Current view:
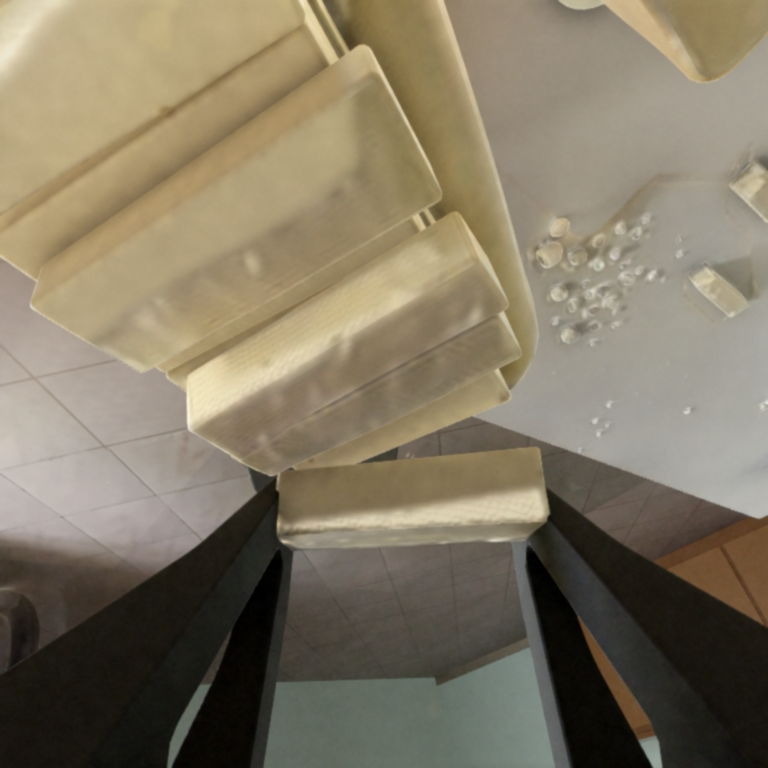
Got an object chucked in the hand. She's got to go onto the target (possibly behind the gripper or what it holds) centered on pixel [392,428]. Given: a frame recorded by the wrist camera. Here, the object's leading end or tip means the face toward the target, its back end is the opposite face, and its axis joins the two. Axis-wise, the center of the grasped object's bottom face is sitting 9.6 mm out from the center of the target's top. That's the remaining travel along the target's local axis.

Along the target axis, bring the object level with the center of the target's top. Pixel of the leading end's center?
[392, 433]

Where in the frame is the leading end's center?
[401, 473]

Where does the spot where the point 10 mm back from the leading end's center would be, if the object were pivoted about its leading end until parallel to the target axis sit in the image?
[412, 520]

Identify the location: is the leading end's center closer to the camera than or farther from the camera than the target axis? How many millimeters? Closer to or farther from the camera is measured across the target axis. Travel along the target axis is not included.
1.9 mm farther

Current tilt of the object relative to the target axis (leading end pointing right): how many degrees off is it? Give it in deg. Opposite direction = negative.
11

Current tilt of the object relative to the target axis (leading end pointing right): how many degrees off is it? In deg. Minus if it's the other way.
11

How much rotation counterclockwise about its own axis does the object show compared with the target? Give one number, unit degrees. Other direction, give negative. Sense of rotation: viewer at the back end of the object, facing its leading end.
-11

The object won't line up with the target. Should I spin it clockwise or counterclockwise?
Spin it 11° counterclockwise.

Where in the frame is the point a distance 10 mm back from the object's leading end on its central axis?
[403, 524]

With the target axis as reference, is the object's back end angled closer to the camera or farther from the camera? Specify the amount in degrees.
10° farther

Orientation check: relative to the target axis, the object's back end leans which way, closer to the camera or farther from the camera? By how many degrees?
10° farther

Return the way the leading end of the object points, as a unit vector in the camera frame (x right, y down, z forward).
[-0.01, -0.89, 0.46]

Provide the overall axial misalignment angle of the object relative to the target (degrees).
15
